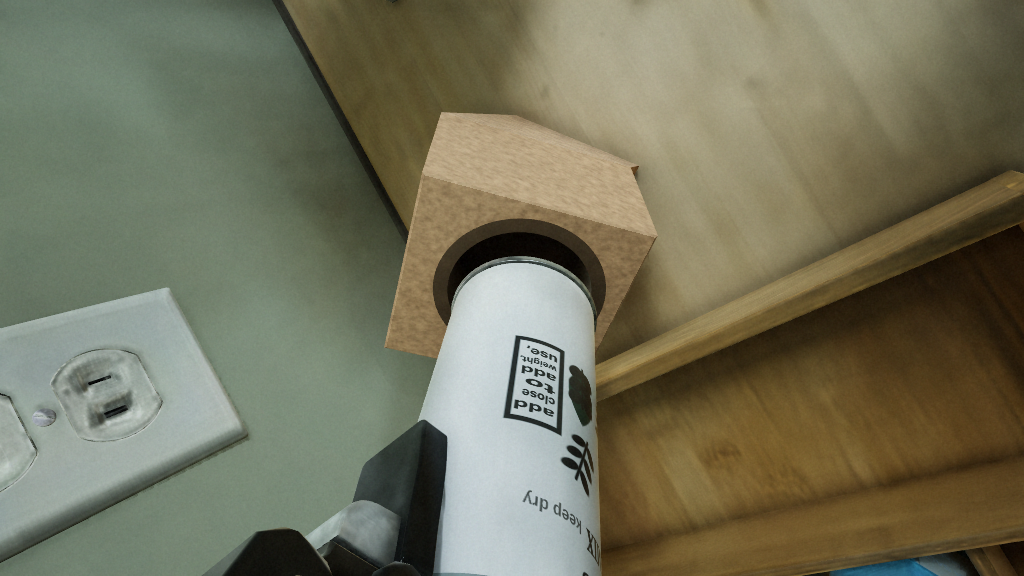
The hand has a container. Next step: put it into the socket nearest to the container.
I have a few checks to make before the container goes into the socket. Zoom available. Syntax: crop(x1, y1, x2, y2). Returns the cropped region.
crop(240, 40, 770, 570)
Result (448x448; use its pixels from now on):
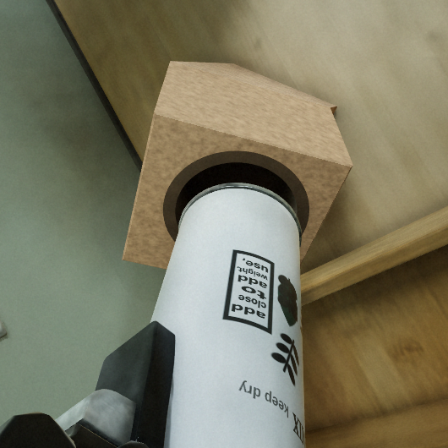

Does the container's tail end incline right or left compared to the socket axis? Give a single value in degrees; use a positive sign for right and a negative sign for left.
-5

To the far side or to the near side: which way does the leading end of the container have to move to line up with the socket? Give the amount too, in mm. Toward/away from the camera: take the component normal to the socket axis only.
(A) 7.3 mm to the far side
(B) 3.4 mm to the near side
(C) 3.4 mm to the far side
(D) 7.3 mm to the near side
A

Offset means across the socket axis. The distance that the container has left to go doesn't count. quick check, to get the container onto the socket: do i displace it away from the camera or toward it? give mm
away from the camera, 7.3 mm

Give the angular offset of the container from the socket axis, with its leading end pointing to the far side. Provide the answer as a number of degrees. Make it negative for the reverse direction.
1

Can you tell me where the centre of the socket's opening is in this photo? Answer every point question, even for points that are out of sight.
(236, 215)

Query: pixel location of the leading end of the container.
(239, 234)

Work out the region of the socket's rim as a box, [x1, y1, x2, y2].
[175, 162, 296, 260]

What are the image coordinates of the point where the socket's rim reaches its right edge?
(296, 214)

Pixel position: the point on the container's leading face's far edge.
(239, 279)

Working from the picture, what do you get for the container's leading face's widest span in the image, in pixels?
122 px

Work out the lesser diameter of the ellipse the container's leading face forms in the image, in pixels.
96 px

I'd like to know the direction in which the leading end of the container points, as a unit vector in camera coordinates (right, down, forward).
[0.10, -0.57, 0.82]

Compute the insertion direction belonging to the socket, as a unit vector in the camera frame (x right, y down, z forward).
[0.01, -0.59, 0.81]

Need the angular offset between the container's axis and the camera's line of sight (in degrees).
38°

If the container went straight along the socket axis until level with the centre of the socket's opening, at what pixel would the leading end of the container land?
(239, 202)

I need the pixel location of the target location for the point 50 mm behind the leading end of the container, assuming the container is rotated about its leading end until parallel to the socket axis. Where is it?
(241, 329)

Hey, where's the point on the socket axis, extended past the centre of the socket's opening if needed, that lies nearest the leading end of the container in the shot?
(236, 247)
